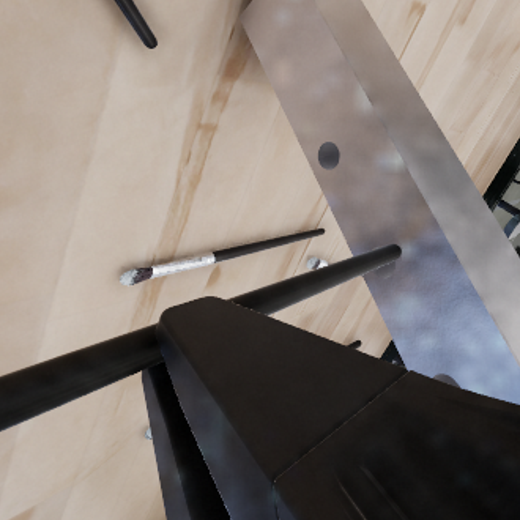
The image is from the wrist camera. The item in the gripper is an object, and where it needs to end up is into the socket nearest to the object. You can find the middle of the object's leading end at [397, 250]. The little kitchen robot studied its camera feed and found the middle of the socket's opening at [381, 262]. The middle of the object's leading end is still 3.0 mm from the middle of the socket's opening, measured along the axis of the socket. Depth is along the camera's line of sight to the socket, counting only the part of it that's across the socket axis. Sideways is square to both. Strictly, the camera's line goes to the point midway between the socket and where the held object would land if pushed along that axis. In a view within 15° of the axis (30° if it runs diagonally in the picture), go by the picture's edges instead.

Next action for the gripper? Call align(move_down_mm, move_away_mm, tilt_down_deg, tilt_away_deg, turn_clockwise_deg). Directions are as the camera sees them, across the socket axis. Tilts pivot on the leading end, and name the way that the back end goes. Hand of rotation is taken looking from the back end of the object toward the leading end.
align(1.8, 9.3, -1, 0, 0)

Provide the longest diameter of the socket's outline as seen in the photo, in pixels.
33 px

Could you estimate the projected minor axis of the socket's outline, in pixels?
26 px

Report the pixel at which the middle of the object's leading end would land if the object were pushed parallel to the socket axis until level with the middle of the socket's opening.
[402, 248]
